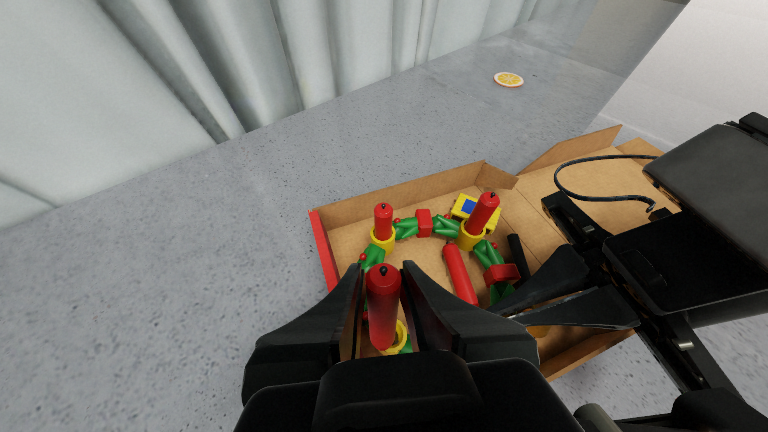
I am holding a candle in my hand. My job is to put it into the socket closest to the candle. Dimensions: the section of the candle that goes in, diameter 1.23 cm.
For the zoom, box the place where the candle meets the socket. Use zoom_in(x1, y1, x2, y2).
zoom_in(330, 290, 430, 390)
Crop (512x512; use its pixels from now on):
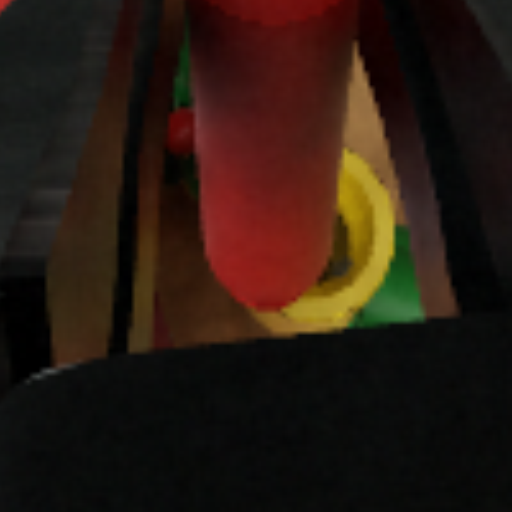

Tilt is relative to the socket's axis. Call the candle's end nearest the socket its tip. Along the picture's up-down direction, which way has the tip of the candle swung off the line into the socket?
Downward

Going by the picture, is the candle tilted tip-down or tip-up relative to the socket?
tip-down
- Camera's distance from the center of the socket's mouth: 19.5 cm
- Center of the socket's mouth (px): (311, 226)
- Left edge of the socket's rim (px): (246, 225)
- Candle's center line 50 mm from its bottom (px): (271, 80)

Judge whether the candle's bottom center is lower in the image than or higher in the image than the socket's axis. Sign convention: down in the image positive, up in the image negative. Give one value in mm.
7

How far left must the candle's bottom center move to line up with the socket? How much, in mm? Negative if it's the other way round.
-6

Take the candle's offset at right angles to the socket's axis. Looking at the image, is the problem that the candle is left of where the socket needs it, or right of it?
It's left of it.
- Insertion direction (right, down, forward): [-0.01, 0.58, 0.82]
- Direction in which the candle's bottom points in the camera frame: [-0.01, 0.73, 0.68]
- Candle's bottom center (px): (268, 263)
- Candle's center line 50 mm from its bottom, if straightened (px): (269, 189)
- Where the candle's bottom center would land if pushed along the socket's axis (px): (267, 280)
